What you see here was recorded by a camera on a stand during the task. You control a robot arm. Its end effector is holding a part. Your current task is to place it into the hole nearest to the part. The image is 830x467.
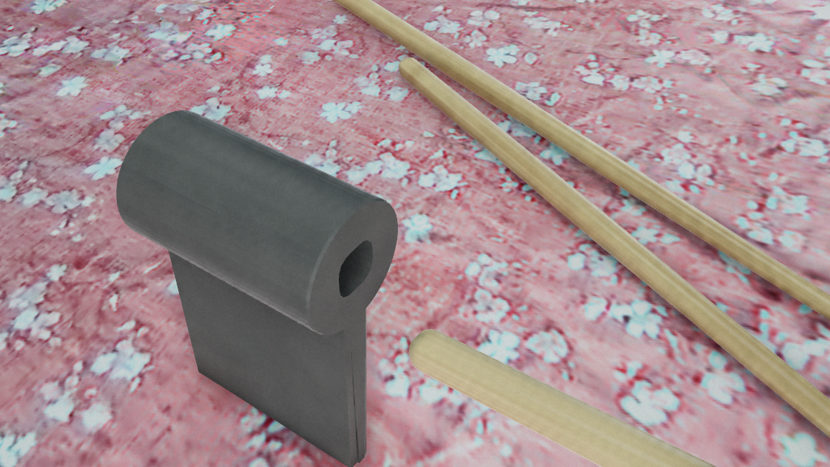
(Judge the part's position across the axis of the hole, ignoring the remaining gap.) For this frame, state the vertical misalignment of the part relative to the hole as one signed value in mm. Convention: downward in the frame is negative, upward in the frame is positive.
-7.1 mm
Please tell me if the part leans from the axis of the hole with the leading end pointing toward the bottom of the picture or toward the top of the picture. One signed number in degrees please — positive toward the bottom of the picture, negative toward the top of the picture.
+1
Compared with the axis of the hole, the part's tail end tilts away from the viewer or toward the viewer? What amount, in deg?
toward, 8 deg
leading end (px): (415, 344)
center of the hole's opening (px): (356, 268)
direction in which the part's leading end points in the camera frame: [-0.78, -0.33, 0.53]
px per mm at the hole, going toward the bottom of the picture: 5.5
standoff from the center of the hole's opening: 16.5 mm
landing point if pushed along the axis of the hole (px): (341, 304)
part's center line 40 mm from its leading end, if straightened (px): (625, 456)
